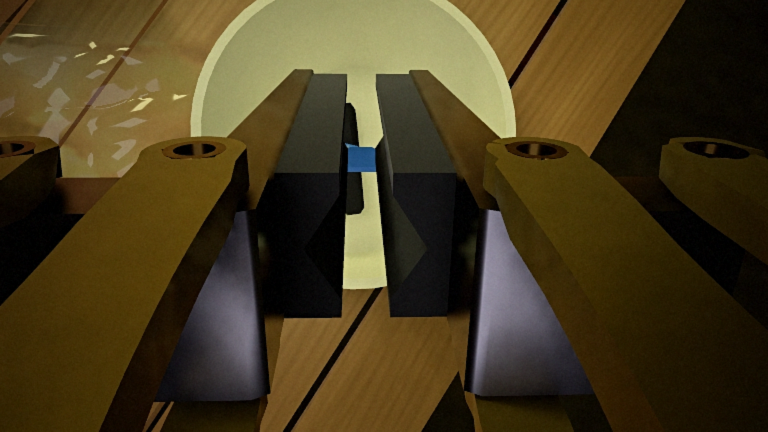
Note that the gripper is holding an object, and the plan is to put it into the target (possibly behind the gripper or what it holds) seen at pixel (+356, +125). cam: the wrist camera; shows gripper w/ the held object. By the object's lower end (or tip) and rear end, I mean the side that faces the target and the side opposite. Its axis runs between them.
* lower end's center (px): (361, 161)
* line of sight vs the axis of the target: 14.2°
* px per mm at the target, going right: 3.4
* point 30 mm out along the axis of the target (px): (358, 95)
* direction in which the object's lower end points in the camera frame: [-0.05, 0.20, 0.98]

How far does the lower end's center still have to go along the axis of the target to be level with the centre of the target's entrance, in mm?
Can't tell exactly from nearly end-on: roughly 18 to 37 mm. A side view would settle it.
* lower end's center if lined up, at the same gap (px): (358, 93)
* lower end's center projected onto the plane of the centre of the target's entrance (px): (358, 181)

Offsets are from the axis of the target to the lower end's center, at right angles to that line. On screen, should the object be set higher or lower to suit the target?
higher

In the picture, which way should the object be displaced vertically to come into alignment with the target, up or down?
Up

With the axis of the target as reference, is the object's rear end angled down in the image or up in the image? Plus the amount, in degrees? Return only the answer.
up, 6.1°

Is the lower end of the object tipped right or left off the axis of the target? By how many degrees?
right, 1.0°
